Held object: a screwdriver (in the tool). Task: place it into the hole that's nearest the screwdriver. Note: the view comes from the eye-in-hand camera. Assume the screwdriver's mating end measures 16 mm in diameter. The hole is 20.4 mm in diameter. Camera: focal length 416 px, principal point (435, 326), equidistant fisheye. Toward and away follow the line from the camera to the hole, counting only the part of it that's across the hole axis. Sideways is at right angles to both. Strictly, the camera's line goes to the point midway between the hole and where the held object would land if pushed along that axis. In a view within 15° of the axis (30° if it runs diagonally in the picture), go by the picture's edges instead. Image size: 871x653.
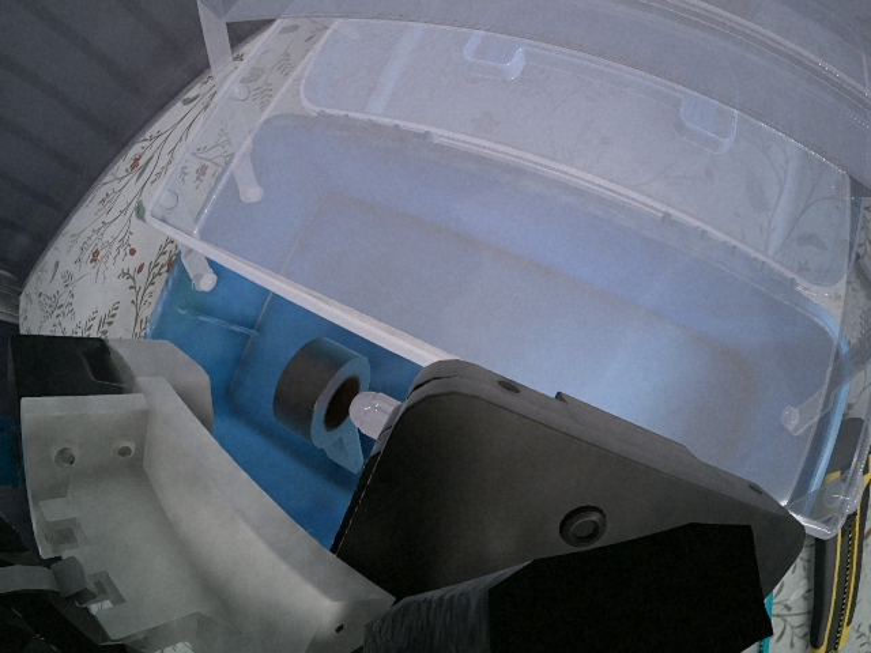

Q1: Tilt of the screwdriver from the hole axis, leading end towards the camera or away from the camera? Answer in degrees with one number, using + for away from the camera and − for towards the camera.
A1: -9.6
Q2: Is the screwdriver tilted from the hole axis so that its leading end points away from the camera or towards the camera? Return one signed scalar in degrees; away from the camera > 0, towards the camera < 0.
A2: -9.6
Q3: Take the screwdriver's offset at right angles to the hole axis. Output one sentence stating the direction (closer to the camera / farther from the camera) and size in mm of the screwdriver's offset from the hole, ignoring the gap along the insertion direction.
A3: The screwdriver is 3 mm farther from the camera.
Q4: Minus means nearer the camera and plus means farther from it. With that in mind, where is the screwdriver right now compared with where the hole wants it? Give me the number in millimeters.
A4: +3 mm
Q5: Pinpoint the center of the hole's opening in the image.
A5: (342, 403)
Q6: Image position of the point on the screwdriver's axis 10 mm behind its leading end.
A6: (376, 414)
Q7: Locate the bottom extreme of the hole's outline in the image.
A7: (329, 428)
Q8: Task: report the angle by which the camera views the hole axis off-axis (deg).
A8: 67.1 deg
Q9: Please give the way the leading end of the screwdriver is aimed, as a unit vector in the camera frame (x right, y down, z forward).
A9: [-0.90, -0.42, 0.11]
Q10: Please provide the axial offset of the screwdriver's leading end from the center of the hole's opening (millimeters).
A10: 2 mm
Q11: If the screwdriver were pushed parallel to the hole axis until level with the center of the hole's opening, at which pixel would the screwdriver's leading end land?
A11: (348, 400)
